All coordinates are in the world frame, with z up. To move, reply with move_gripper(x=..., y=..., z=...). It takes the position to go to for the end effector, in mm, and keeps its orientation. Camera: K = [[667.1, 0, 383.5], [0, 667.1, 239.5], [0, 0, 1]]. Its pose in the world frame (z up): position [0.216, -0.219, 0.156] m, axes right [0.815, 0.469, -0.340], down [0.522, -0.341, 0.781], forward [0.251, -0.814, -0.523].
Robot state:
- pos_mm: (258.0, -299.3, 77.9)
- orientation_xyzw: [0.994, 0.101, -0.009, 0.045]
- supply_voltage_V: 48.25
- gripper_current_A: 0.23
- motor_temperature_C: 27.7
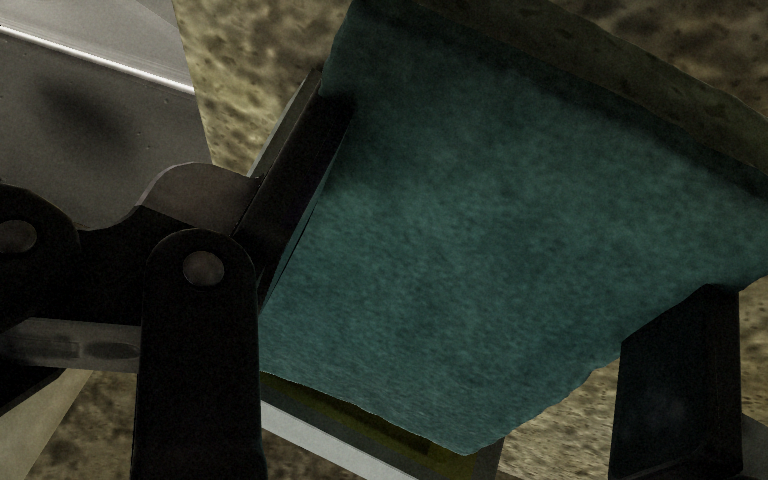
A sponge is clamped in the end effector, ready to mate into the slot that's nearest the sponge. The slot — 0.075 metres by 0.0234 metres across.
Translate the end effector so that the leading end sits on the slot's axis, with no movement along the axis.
move_gripper(x=259.3, y=-299.3, z=73.8)
